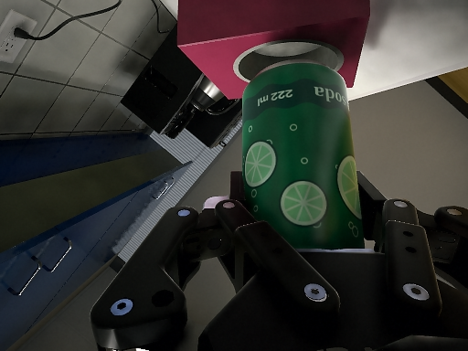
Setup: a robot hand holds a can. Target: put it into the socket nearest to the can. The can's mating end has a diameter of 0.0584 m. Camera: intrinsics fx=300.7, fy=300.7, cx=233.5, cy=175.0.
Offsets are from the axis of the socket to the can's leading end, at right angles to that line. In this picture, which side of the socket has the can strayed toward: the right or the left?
It has strayed toward the right.
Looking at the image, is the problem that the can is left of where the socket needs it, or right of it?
It's right of it.
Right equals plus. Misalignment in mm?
3.0 mm
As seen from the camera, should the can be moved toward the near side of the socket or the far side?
far
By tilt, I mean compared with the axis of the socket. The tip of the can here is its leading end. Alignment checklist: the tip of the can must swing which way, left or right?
right
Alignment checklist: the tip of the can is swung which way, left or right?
left
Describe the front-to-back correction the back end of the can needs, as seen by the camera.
Leaning away from the camera
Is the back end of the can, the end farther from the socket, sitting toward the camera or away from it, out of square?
Toward the camera
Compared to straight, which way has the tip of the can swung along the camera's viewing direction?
Away from the camera
